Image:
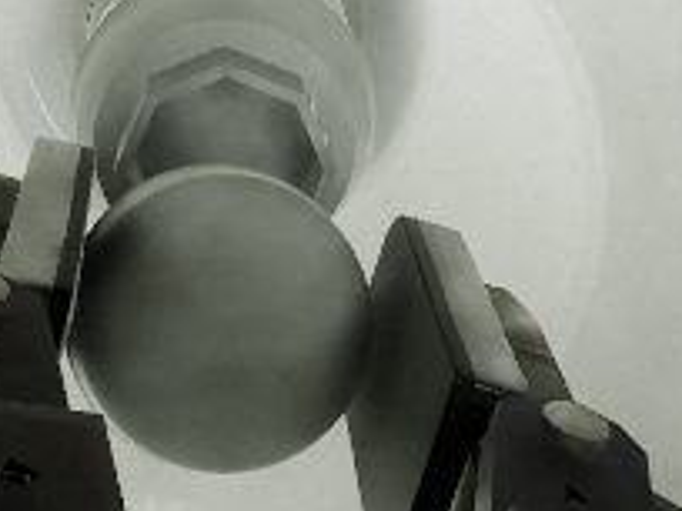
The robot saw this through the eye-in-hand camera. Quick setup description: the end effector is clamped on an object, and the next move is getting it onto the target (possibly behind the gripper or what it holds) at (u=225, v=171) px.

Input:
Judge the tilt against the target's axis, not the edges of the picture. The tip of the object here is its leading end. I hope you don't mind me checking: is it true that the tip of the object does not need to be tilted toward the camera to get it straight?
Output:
No

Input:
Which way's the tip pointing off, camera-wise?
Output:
Away from the camera.

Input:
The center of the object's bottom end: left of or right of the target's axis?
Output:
Left

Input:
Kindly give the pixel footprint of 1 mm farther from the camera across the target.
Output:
8.4

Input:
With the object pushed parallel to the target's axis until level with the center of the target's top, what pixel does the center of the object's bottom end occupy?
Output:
[212, 240]

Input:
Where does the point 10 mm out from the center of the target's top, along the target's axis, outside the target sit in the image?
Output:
[227, 201]

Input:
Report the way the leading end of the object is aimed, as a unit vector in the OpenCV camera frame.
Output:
[-0.06, 0.07, 1.00]

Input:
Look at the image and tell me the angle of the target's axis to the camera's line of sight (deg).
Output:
19

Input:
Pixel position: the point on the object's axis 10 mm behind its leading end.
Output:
[226, 323]

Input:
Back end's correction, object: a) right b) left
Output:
b

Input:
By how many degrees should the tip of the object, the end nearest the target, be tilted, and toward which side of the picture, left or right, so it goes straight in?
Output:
6° to the right

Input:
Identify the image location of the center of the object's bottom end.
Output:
[215, 317]

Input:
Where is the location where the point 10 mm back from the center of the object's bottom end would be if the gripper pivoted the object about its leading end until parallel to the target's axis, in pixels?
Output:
[216, 359]

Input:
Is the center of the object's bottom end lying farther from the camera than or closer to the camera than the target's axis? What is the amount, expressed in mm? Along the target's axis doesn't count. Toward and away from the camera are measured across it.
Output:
8.2 mm farther
